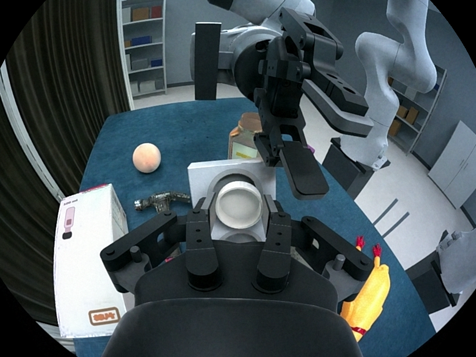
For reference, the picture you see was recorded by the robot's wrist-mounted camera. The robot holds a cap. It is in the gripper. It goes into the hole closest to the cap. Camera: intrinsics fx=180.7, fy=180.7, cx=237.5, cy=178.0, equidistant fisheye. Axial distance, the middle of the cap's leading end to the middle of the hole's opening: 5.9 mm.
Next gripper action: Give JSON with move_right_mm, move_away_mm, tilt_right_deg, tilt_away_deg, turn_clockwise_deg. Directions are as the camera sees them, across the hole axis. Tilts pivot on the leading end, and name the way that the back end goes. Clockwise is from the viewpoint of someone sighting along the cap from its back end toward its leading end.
{"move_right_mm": -2.0, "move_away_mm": -3.7, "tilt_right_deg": 10, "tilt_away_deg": -2, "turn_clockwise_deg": 0}
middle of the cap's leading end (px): (239, 201)
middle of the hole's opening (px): (235, 196)
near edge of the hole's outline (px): (227, 174)
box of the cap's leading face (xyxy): [217, 180, 261, 219]
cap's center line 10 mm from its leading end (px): (239, 206)
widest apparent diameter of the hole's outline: 47 px
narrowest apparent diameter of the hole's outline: 43 px
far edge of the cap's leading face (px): (246, 219)
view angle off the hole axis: 21°
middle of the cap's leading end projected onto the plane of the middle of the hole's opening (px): (238, 199)
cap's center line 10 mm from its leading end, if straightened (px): (241, 205)
